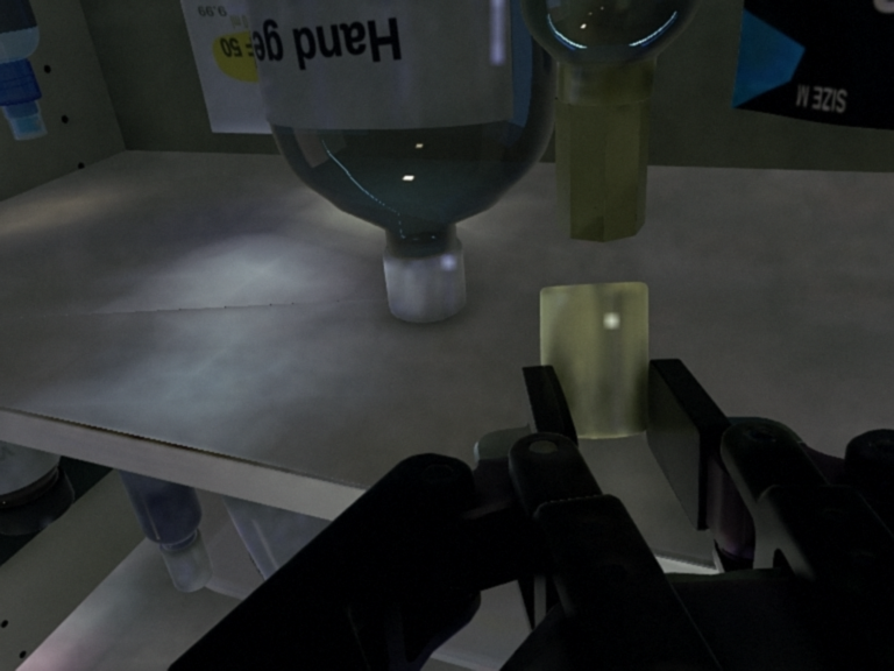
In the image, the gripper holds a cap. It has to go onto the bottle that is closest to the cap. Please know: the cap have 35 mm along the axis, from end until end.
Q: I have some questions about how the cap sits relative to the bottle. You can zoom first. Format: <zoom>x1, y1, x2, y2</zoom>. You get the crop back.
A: <zoom>410, 190, 740, 520</zoom>
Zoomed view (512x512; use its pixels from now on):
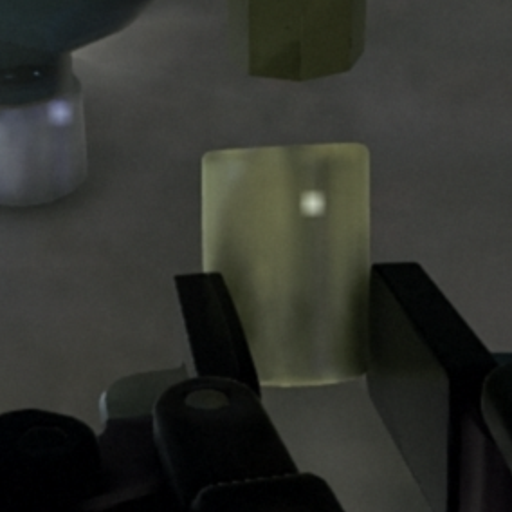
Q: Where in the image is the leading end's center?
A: (283,147)
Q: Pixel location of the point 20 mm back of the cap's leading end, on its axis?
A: (288,278)
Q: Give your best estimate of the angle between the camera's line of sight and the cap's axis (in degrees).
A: 89°
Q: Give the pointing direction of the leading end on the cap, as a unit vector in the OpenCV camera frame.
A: [-0.05, -1.00, -0.04]
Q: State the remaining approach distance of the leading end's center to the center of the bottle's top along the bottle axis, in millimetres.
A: 10.0 mm
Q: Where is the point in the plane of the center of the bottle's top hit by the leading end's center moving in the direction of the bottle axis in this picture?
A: (284,85)
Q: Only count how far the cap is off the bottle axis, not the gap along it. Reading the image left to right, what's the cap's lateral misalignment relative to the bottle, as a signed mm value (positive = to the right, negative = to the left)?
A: -1.6 mm
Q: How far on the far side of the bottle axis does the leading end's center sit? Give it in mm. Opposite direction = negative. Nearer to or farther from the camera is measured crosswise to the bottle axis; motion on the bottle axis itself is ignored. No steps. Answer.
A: -11.9
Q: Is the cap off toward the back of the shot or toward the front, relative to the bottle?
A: Toward the front
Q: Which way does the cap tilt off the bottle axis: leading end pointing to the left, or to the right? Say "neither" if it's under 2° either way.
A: Left
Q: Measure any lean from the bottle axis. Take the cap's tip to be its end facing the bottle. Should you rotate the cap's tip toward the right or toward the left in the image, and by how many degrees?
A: Toward the right, 3°
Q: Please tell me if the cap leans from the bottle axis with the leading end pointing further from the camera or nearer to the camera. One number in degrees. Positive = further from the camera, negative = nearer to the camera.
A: 27
